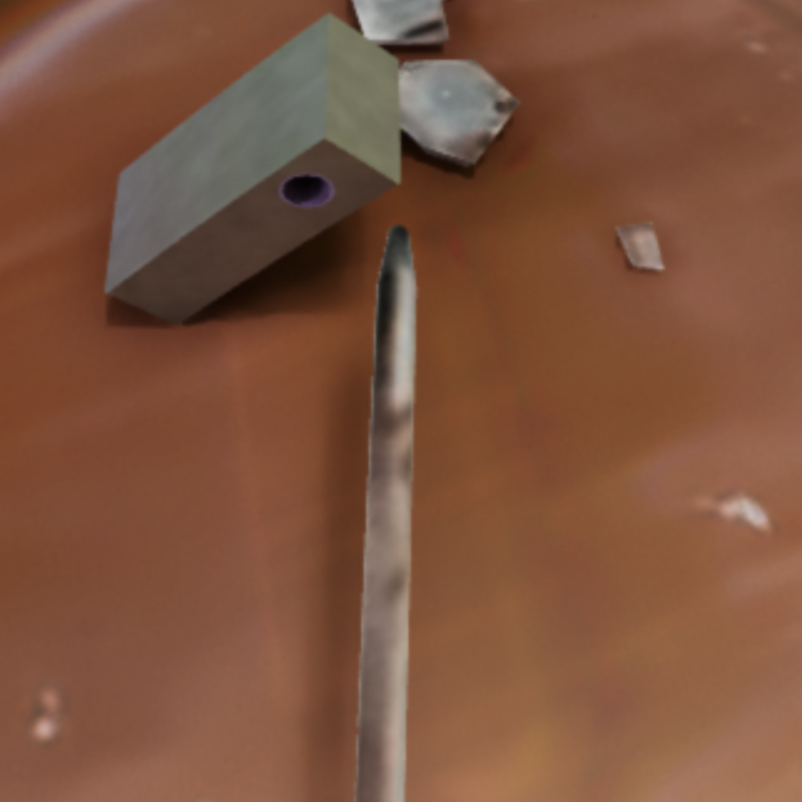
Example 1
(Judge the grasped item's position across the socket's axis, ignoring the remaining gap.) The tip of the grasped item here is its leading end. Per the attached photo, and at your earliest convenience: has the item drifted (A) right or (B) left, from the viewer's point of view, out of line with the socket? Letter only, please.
A

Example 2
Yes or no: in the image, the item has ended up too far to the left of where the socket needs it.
No

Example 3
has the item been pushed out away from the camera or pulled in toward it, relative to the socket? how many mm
pulled in toward the camera, 2.4 mm

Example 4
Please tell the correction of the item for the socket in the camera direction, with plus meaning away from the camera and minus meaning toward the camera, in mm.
+2.4 mm

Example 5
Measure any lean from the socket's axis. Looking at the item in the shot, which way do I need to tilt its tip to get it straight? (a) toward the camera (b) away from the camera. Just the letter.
a

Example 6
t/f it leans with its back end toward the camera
true
